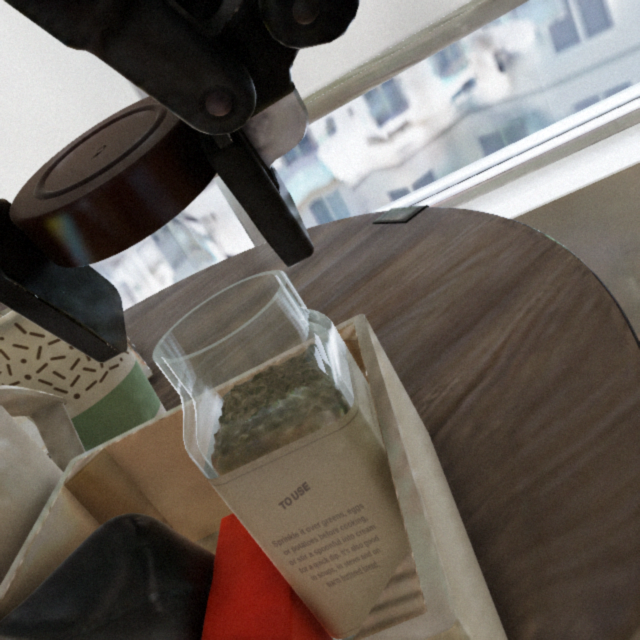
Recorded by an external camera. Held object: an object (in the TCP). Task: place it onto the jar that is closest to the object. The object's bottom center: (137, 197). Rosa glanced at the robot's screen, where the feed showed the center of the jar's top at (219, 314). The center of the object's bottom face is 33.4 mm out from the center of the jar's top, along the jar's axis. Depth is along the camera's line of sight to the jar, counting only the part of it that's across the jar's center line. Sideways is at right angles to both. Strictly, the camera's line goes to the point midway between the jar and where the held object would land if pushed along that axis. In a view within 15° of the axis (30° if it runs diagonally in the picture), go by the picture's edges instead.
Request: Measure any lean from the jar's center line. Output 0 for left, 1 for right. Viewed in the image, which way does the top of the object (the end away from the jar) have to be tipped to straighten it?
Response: 1

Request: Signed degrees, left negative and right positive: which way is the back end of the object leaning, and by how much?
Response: -4°

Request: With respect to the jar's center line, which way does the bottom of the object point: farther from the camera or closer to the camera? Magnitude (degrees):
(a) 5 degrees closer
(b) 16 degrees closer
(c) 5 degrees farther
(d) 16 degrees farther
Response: d

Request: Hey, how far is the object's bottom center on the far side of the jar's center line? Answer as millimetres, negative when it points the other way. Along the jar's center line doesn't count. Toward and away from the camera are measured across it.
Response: -5.0

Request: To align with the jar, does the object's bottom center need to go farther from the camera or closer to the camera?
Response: Farther

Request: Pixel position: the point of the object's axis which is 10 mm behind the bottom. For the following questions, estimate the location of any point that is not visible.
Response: (107, 158)

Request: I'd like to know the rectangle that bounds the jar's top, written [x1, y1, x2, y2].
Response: [152, 270, 286, 364]

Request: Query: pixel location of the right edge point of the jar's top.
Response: (284, 271)

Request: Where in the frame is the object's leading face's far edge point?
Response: (119, 173)

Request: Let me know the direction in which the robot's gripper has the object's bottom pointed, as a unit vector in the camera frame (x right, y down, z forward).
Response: [0.42, 0.67, 0.61]

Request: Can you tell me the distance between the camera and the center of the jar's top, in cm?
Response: 14.3 cm

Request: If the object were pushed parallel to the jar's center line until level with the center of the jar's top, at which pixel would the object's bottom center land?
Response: (220, 320)
